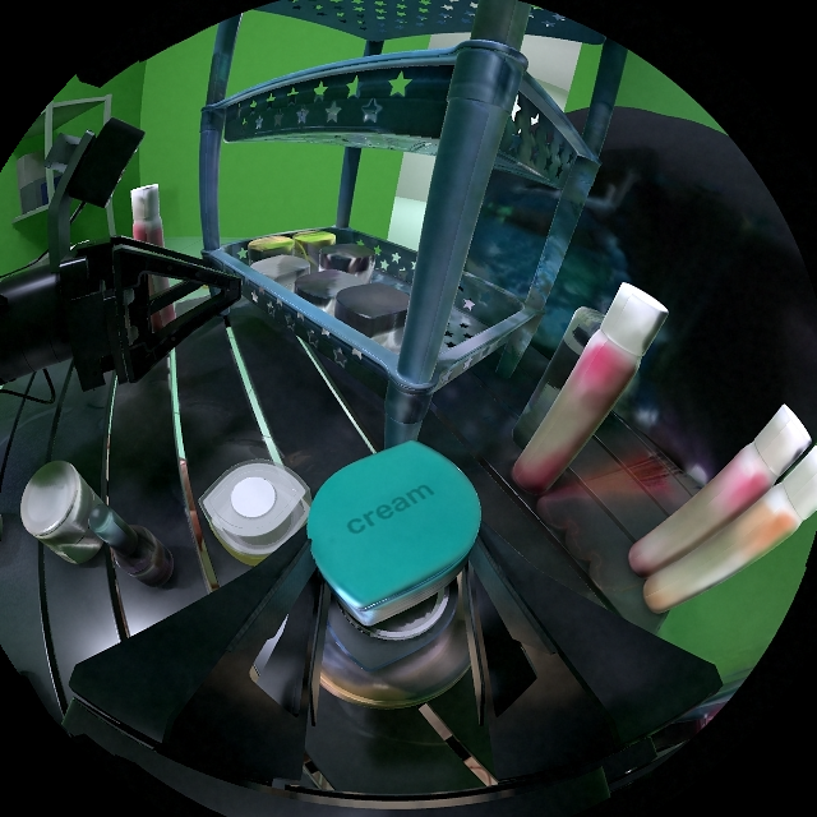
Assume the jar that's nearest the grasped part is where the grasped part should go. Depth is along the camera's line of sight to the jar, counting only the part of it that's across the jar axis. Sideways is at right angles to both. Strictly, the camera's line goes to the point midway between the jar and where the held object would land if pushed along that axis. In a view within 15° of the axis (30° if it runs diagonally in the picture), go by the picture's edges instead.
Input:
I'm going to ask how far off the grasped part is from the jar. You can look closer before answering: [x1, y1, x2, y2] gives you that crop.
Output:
[190, 350, 520, 680]
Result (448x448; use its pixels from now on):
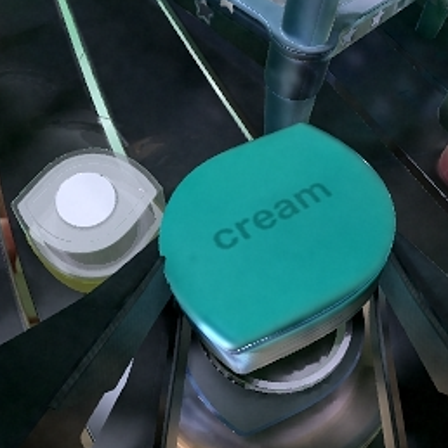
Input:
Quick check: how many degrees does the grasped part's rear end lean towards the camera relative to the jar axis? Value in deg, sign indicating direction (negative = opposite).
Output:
-3
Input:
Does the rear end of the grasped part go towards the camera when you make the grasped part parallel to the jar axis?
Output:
Yes
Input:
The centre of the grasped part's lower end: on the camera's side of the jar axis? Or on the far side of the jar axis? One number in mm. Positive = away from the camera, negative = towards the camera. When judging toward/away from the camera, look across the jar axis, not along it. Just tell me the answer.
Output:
12.1
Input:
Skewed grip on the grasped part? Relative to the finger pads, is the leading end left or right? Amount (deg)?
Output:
Right, 1°
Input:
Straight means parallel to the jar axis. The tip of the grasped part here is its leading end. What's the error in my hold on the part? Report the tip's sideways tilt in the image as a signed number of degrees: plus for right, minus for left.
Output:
13°
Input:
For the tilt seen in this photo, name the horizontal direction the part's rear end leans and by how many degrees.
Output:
Left, 13°
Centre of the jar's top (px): (277, 315)
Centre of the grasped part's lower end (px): (278, 252)
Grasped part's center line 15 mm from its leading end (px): (275, 214)
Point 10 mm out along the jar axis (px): (285, 303)
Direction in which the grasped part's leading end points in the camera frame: [0.00, 0.81, 0.59]
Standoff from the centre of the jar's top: 6.7 mm
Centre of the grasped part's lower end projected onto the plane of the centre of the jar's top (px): (274, 262)
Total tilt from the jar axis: 13°
